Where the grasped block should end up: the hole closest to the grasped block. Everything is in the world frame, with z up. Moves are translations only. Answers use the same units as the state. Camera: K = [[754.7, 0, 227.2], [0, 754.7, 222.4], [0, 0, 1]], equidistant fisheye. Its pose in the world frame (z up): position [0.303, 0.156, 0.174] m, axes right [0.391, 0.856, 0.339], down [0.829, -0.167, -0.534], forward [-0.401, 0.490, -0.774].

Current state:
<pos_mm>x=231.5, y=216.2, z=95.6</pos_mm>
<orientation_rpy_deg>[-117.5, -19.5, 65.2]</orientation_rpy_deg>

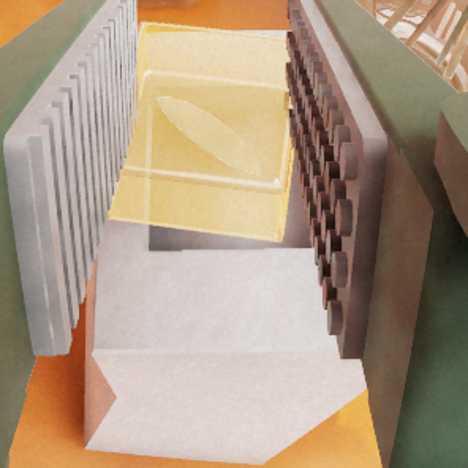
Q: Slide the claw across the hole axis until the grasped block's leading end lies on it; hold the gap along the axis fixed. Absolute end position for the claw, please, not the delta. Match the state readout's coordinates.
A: x=234.6, y=219.5, z=96.9
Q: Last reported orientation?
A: [-117.5, -19.5, 65.2]
